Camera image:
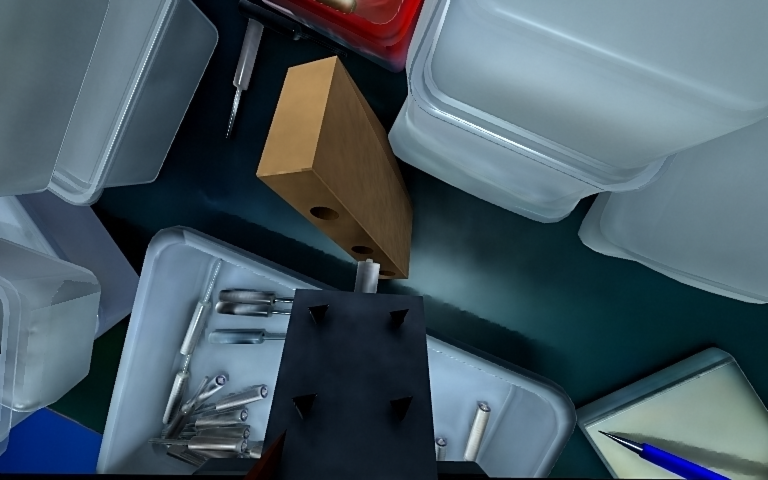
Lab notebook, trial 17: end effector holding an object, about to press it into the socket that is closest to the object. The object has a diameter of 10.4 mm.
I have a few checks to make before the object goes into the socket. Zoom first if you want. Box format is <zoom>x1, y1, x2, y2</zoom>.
<zoom>330, 220, 430, 320</zoom>
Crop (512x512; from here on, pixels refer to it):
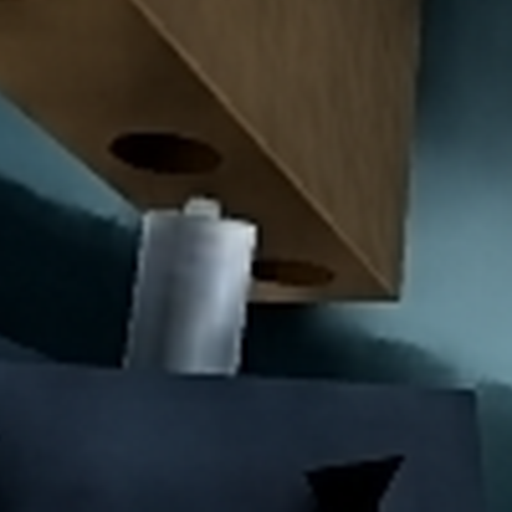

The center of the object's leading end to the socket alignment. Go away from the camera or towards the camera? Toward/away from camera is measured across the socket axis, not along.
away

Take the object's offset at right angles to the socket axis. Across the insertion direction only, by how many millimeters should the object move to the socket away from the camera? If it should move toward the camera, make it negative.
+4 mm

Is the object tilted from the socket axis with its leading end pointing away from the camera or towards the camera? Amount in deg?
towards, 15 degrees

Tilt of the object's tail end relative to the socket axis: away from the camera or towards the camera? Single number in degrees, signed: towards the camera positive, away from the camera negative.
-15

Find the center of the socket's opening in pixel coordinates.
(166, 154)

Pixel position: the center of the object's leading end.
(203, 198)

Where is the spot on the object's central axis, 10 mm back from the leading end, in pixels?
(189, 304)

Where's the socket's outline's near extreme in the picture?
(167, 134)

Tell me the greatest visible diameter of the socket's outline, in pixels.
115 px

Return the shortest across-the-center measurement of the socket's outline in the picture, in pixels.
39 px

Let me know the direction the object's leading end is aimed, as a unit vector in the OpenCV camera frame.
[0.13, -0.98, 0.13]

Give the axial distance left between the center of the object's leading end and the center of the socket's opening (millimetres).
6 mm

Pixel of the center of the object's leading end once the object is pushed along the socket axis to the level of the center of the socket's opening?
(210, 144)

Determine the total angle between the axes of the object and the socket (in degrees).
15 degrees
